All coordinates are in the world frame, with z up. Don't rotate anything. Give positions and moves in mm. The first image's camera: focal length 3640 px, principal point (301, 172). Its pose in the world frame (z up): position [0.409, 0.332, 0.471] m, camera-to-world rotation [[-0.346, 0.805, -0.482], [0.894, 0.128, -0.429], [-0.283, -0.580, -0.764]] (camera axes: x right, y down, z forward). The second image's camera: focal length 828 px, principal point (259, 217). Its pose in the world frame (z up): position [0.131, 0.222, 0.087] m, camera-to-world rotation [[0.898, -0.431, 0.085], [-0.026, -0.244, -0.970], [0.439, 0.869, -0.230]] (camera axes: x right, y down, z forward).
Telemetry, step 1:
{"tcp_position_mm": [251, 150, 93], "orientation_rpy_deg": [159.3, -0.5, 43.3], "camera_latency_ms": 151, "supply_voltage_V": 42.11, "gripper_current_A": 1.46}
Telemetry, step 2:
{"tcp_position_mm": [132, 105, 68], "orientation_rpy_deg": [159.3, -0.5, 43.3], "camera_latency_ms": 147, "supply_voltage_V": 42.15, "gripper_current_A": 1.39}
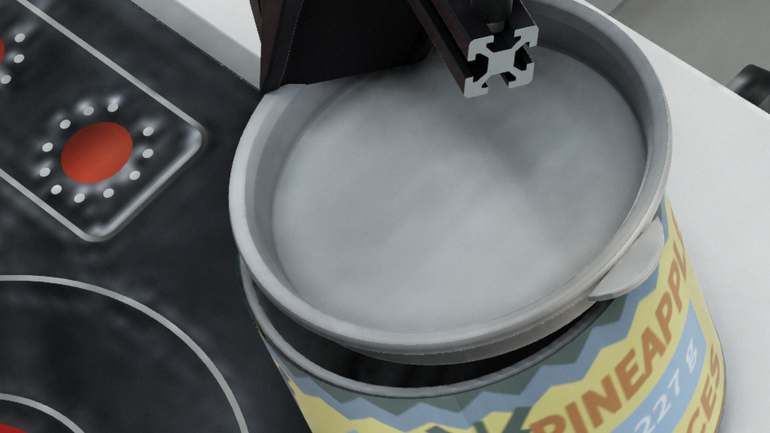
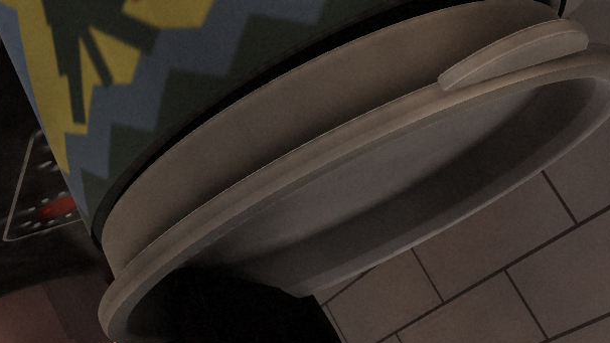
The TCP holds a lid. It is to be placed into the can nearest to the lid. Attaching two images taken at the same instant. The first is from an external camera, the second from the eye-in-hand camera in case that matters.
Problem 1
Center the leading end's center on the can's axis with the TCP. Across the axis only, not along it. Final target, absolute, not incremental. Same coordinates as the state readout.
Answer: [133, 102, 68]

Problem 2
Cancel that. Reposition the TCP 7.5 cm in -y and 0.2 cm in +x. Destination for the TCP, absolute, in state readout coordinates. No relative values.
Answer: [134, 30, 68]

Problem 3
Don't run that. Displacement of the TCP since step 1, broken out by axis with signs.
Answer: [-119, -45, -25]

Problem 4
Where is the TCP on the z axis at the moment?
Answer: 68
